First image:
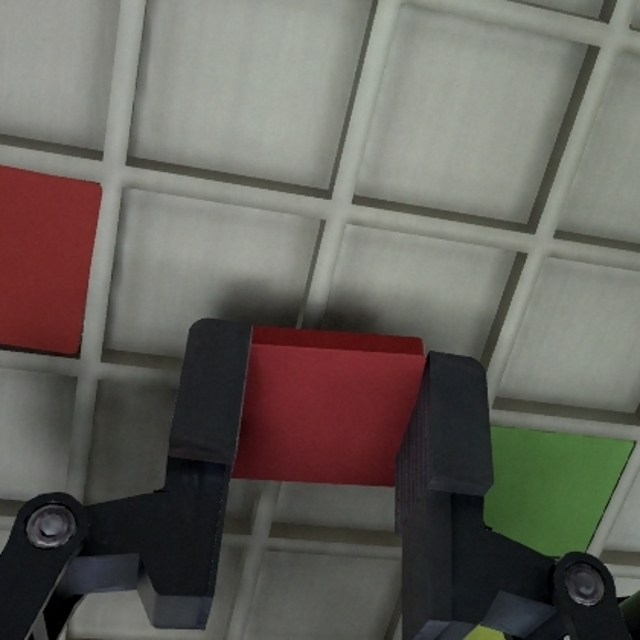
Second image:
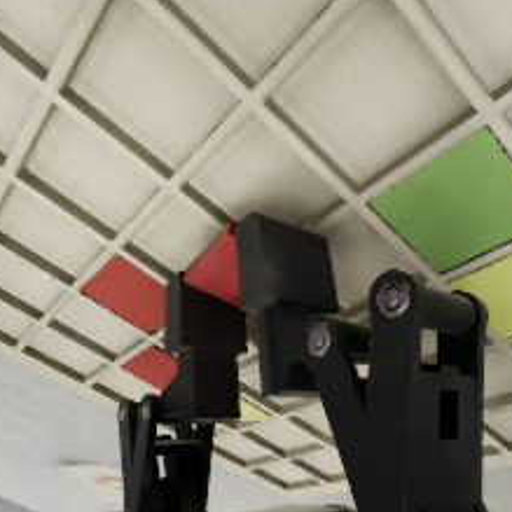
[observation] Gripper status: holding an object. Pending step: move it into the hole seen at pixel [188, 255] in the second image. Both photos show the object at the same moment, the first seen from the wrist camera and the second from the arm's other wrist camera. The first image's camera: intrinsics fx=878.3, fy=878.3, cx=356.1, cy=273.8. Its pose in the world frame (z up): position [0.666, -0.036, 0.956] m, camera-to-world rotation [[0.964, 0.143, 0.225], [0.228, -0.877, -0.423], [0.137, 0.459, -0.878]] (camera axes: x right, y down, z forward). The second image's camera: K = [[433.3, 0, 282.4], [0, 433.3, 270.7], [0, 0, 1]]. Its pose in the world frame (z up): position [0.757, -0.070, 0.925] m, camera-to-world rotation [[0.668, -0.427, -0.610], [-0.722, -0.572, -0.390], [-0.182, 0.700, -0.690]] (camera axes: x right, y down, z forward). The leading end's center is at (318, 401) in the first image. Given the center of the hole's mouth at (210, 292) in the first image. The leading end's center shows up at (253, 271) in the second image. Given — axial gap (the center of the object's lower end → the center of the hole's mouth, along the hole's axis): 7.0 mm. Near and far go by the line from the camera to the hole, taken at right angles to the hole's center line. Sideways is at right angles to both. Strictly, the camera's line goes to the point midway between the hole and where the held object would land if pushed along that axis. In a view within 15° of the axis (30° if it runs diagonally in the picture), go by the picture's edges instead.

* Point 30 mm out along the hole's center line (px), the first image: (208, 427)
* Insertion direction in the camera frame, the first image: [-0.14, -0.46, 0.88]
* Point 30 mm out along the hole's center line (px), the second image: (140, 351)
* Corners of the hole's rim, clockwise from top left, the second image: (172, 194), (259, 262), (200, 303), (120, 248)
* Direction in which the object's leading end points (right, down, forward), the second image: [0.09, -0.82, 0.56]
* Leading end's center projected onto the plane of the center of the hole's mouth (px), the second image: (260, 251)
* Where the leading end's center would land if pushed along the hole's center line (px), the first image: (313, 372)
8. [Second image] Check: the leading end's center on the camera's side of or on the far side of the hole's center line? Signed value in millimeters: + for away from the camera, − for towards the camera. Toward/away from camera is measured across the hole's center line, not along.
-11.5
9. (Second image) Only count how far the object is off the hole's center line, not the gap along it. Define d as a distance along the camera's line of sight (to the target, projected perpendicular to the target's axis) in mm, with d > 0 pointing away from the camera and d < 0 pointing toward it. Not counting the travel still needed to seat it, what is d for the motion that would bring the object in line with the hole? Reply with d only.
11.5
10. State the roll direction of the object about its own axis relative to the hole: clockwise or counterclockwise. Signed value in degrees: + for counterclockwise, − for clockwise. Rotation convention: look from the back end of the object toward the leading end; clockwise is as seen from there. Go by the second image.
8
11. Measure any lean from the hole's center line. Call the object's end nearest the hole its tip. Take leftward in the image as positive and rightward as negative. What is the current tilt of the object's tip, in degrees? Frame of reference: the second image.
8°
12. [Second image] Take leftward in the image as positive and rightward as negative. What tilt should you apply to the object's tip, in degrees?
-8°
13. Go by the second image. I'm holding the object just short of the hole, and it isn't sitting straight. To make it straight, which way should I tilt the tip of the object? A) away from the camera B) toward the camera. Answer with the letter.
A
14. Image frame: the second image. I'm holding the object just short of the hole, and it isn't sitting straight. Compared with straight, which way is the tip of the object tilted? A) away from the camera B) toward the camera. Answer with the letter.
B
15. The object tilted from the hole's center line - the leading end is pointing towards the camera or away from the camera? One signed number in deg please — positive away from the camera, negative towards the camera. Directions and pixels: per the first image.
-9
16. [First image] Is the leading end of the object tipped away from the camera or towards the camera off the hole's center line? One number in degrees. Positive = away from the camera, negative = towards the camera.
-9
